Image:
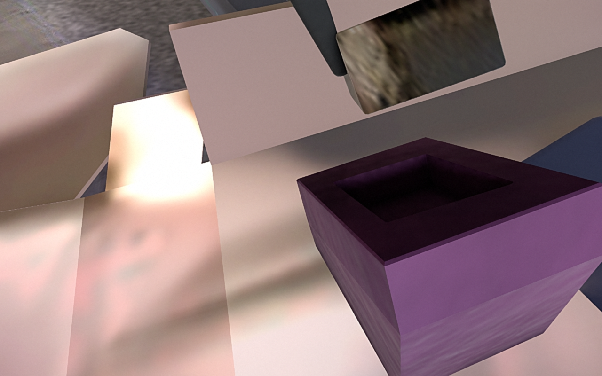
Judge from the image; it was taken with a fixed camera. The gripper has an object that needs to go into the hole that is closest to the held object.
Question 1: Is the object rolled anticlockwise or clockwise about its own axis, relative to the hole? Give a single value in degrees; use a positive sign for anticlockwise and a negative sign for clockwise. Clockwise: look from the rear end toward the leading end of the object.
-16
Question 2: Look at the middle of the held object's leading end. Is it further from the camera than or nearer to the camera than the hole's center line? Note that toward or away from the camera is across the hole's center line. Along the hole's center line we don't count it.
Nearer
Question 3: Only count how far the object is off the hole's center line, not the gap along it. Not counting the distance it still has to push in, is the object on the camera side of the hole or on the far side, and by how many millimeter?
On the camera side, 1.6 mm.
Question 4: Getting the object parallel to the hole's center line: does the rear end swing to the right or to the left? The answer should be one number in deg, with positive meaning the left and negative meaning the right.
-6
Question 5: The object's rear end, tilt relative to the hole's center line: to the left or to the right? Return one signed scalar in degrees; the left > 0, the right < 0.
6
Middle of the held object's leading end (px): (414, 85)
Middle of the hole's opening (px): (410, 182)
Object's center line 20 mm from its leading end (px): (392, 11)
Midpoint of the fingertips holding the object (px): (402, 44)
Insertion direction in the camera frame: [0.26, 0.92, 0.29]
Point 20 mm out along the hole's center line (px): (397, 116)
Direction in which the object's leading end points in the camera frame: [0.35, 0.90, 0.27]
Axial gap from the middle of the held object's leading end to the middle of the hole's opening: 27.6 mm
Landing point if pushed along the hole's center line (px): (432, 180)
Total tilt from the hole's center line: 6 degrees
